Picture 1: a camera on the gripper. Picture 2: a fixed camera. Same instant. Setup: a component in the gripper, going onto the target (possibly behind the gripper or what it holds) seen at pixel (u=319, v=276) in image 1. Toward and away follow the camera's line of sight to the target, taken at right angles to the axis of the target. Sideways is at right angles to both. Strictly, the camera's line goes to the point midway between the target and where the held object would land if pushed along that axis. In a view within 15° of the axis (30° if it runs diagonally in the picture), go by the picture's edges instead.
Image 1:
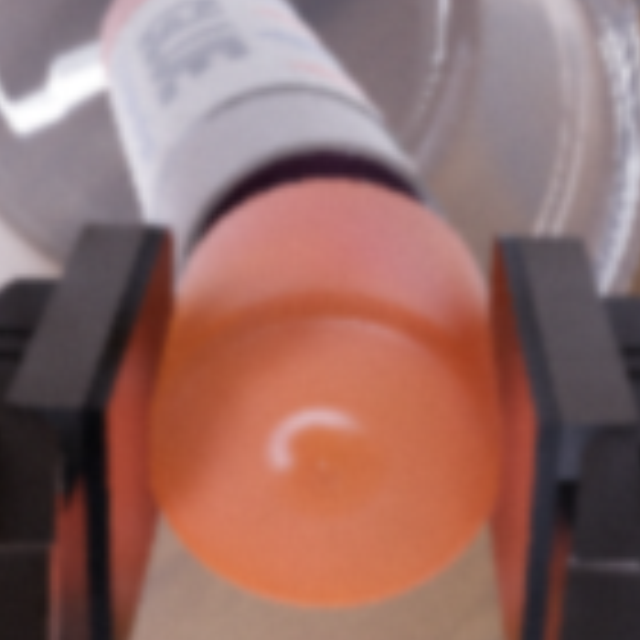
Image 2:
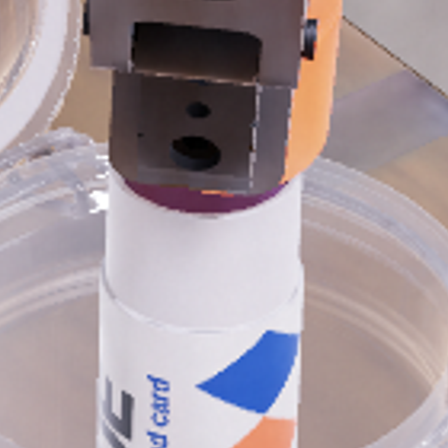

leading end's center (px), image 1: [332, 327]
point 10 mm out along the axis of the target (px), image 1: [340, 314]
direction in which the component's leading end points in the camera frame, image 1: [0.02, -0.23, 0.97]
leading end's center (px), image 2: [222, 115]
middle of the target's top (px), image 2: [205, 159]
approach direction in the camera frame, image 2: [-0.01, 0.80, 0.60]
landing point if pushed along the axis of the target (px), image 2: [221, 161]
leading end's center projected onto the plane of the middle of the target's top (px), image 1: [317, 299]

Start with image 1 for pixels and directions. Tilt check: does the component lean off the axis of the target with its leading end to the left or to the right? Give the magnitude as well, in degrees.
12 degrees right

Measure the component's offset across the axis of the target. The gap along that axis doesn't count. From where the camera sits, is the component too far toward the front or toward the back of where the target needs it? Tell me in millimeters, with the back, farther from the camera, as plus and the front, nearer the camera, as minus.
+2 mm

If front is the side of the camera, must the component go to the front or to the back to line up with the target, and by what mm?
To the front, 2 mm.
